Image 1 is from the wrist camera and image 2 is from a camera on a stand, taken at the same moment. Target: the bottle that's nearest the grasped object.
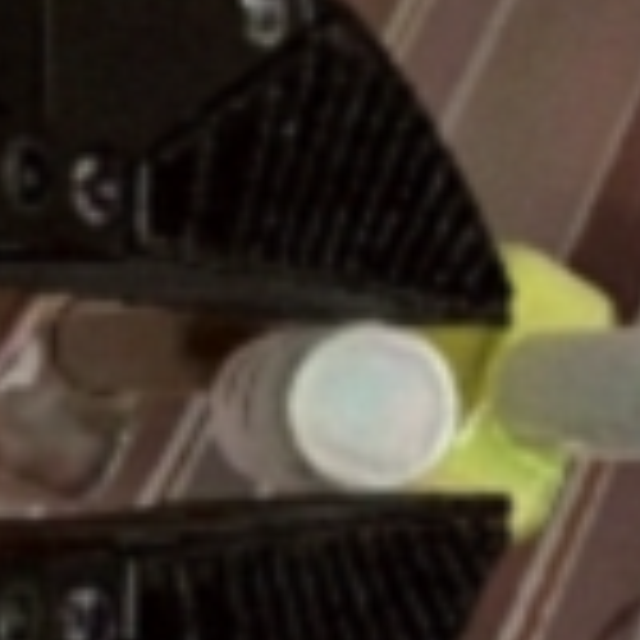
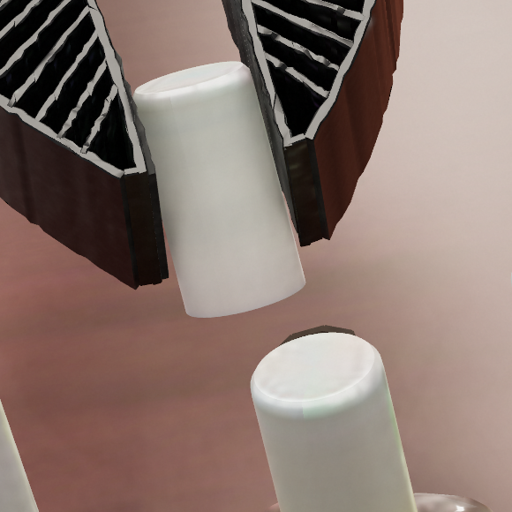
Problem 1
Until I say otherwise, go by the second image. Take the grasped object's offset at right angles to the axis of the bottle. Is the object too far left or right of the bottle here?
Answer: left

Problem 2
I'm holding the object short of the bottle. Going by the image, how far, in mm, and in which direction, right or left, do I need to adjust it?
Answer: 7.3 mm, right

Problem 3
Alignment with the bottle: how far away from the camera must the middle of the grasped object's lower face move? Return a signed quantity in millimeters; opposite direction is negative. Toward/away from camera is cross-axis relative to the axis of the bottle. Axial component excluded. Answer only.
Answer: 1.7

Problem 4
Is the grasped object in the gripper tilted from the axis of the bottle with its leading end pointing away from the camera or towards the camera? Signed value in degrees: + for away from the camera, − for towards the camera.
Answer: -17
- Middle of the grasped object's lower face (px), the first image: [293, 410]
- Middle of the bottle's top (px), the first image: [228, 340]
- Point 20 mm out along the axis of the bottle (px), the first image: [330, 337]
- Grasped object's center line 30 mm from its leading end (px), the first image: [373, 407]
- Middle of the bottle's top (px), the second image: [315, 350]
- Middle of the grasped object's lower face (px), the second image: [245, 296]
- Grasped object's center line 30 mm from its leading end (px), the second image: [188, 77]
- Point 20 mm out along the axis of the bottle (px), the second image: [285, 222]
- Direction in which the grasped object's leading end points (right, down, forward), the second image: [0.24, 0.94, 0.23]
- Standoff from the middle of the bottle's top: 11.5 mm
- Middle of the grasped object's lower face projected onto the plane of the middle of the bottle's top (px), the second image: [264, 369]
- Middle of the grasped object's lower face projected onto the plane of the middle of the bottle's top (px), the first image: [235, 409]
